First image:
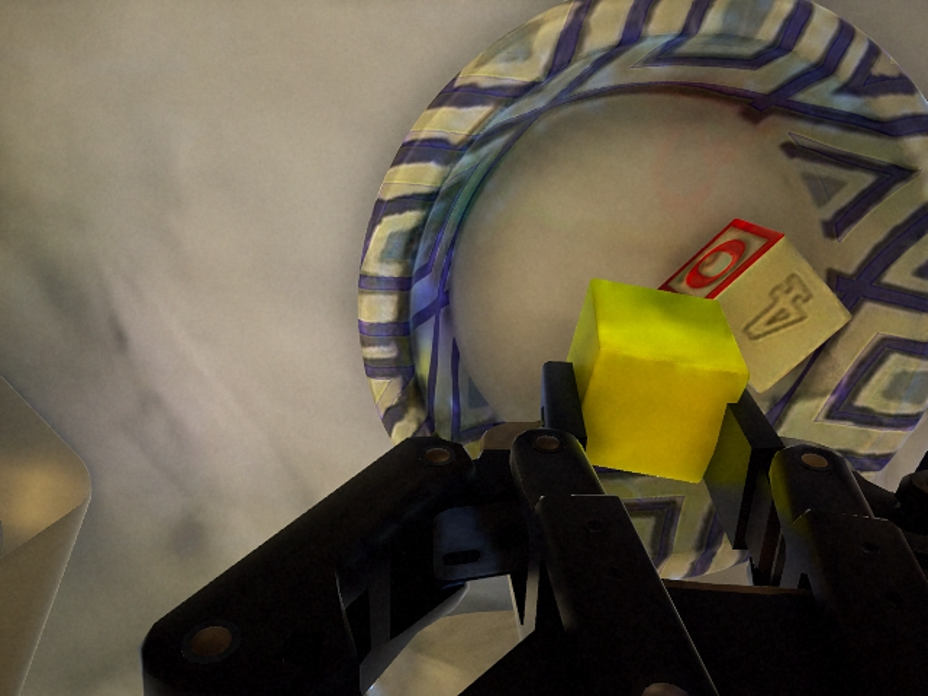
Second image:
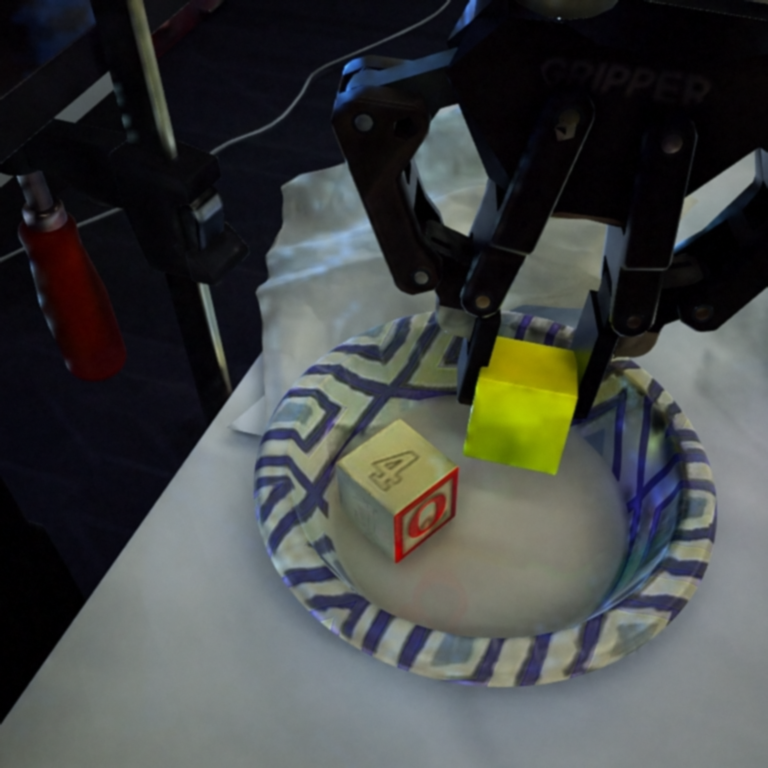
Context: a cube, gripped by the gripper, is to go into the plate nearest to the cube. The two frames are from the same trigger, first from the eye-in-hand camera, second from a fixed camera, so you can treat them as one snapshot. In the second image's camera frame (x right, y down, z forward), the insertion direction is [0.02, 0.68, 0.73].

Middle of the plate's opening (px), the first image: [670, 321]
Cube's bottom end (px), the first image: [636, 341]
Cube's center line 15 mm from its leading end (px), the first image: [644, 379]
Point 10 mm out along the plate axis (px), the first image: [684, 332]
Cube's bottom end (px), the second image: [511, 440]
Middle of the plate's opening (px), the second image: [481, 458]
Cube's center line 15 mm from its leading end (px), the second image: [520, 402]
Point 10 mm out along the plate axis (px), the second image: [483, 439]
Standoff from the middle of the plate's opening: 5.9 mm
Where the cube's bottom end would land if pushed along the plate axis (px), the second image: [510, 451]
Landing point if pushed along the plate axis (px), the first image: [629, 334]

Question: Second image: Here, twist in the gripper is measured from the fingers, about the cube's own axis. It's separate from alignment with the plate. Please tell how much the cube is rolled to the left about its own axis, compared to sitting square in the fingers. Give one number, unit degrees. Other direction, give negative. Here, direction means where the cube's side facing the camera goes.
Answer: 9

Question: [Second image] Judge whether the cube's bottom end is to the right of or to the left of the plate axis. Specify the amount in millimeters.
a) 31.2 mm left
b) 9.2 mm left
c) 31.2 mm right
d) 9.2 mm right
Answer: d

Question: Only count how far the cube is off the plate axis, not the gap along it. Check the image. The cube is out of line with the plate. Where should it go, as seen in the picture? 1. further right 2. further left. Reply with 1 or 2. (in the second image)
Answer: 2

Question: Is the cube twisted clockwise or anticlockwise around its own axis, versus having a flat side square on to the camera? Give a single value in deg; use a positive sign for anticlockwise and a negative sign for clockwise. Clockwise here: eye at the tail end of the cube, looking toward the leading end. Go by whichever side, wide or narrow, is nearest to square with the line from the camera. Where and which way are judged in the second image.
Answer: 4

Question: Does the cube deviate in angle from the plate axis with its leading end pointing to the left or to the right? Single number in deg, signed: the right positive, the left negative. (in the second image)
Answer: -5

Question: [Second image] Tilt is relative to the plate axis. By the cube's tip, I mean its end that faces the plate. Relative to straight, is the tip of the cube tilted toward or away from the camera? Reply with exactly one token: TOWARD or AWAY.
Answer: TOWARD

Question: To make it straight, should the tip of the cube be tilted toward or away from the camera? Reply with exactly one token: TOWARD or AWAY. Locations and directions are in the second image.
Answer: AWAY

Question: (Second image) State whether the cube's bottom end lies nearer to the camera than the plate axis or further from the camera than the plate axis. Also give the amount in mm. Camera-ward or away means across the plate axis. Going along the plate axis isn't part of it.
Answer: Further, 4.7 mm
